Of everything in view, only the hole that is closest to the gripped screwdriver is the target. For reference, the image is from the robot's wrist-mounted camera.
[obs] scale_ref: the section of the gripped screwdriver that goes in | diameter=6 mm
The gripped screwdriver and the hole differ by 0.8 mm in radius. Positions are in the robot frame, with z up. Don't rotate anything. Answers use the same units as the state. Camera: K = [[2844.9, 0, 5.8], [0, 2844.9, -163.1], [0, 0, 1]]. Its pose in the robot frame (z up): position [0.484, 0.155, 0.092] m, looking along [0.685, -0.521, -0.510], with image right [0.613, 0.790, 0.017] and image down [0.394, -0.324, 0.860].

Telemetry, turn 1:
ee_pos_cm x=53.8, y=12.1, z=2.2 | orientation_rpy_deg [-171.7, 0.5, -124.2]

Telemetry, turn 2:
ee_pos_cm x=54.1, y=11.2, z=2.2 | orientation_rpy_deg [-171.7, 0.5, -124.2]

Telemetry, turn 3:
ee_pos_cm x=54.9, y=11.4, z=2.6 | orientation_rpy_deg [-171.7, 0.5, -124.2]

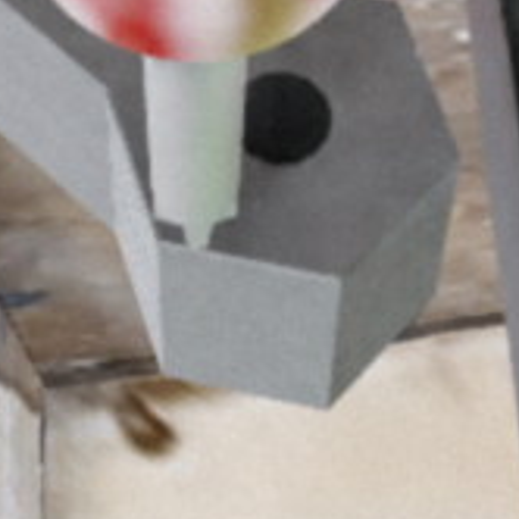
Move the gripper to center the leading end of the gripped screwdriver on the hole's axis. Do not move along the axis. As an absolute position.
x=55.3, y=12.0, z=1.8

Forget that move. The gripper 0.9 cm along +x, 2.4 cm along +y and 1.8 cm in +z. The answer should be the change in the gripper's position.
x=0.9, y=2.4, z=1.8

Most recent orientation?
[-171.7, 0.5, -124.2]
